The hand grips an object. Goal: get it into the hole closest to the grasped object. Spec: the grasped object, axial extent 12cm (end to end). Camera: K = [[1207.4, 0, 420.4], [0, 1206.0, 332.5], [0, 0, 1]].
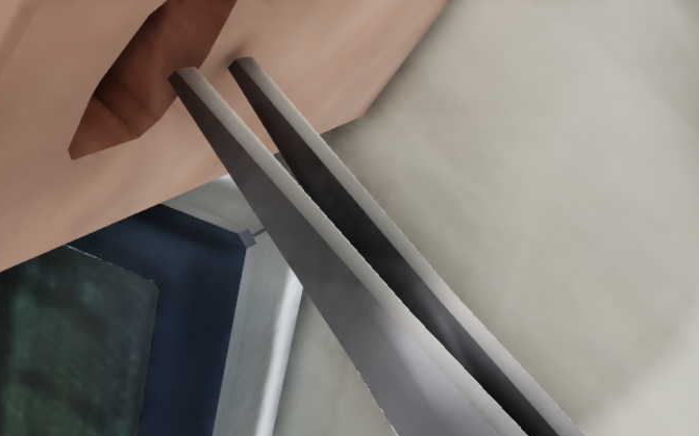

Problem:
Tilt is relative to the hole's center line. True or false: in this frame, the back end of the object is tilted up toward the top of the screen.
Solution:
False
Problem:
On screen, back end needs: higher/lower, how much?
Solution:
Higher, 10°
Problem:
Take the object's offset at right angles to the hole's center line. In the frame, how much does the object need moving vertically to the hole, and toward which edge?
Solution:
2 mm, toward the bottom edge
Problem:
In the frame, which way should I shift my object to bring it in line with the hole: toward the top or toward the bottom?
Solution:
bottom
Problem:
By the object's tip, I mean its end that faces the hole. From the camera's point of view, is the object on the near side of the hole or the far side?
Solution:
The far side.
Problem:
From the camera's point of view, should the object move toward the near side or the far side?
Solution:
Toward the near side.
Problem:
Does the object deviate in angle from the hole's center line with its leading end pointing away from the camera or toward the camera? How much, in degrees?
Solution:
Toward, 1 deg
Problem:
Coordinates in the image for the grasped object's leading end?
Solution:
(211, 67)
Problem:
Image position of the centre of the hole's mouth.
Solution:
(154, 72)
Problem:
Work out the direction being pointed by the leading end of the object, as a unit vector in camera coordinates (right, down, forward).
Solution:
[-0.59, -0.80, 0.02]
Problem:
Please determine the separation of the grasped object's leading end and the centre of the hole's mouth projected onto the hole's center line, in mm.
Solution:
0 mm
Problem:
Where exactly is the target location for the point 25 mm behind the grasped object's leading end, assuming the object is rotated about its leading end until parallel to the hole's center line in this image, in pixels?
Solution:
(534, 372)
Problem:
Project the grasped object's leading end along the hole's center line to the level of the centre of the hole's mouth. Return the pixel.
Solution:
(207, 63)
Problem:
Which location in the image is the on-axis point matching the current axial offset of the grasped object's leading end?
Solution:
(159, 76)
